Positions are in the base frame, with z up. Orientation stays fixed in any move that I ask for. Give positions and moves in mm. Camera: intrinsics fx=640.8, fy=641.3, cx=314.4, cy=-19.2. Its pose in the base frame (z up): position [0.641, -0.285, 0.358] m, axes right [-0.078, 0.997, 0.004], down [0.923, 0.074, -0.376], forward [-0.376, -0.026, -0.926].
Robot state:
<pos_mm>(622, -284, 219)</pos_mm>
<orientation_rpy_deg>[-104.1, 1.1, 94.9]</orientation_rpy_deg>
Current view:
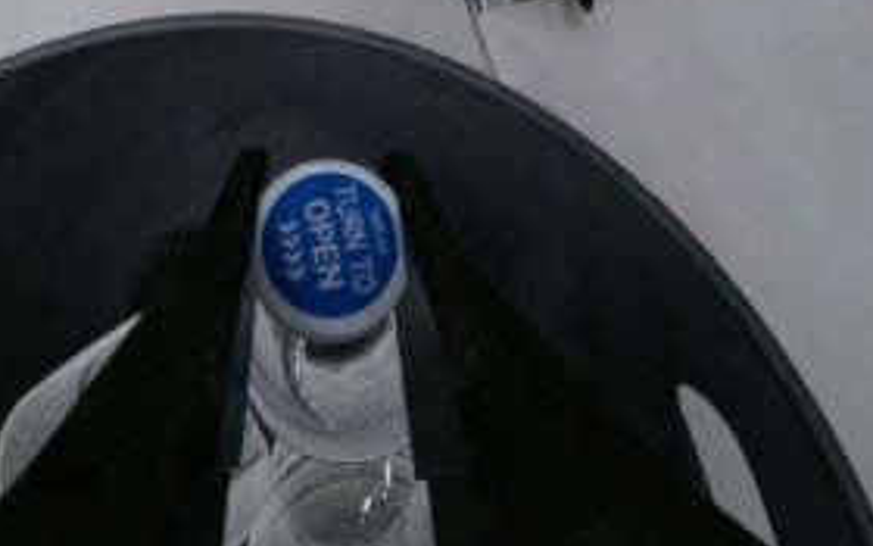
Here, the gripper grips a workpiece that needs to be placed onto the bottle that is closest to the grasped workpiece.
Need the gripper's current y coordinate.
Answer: -284

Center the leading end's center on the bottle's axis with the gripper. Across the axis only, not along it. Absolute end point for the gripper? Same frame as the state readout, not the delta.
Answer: (641, -277, 219)
